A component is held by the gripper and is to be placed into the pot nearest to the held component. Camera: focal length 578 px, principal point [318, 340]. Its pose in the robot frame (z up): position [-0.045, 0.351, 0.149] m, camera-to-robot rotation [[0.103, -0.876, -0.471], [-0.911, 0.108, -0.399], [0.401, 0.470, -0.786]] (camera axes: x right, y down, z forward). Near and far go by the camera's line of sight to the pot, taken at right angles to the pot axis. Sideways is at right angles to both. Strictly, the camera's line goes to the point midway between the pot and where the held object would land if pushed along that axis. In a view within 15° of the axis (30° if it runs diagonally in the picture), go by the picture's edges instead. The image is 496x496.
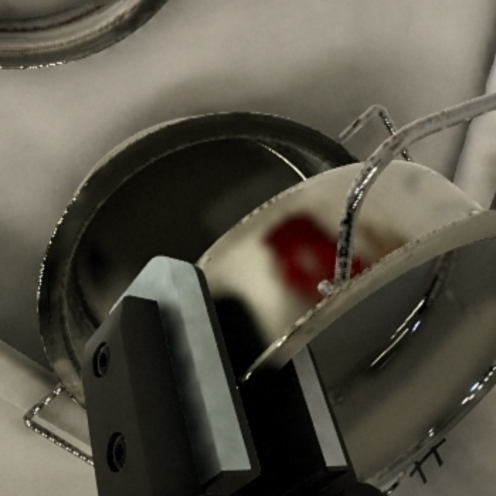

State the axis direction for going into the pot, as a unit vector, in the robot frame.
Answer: [0.00, 0.00, -1.00]
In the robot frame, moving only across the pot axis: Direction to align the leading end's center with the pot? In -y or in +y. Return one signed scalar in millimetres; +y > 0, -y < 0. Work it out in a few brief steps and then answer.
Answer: Move right ≈ -12.0 mm, along [0.60, -0.80, 0.00]
Move away from the camera ≈ 1.8 mm, along [-0.80, -0.60, 0.00]
y: -12.0 × -0.8 + 1.8 × -0.6 = 8.5 mm
=> 8.5
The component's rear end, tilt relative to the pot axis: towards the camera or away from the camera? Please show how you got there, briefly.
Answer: If it were straight, the component would be seen about 36° from end-on
It's seen about 59° from end-on
Its rear end leans 59 - 36 = 23° away from the camera, so its leading end points towards the camera
=> Away
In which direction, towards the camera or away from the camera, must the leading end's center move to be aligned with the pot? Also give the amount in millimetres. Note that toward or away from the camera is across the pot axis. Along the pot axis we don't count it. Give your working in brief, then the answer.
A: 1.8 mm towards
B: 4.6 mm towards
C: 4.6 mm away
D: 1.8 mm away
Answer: Leading end at [307, 316], pot at [241, 306]
Gap along the axis ≈ 25.4 mm
Pushed straight in, it lands at [272, 275]
Its miss has a component of 5.7 px towards the camera
Scale that way ≈ 3.15 px/mm
Offset = 5.7 / 3.15 = 1.8 mm
=> D
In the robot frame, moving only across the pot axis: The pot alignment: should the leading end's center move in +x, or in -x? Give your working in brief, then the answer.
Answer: Move right ≈ -12.0 mm, along [0.60, -0.80, 0.00]
Move away from the camera ≈ 1.8 mm, along [-0.80, -0.60, 0.00]
x: -12.0 × 0.6 + 1.8 × -0.8 = -8.6 mm
=> -x
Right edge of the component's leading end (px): [442, 209]
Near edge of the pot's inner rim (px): [130, 172]
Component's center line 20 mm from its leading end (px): [356, 374]
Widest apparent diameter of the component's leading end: 361 px
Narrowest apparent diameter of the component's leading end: 193 px
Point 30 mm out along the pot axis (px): [278, 360]
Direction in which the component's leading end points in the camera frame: [-0.56, -0.68, 0.48]
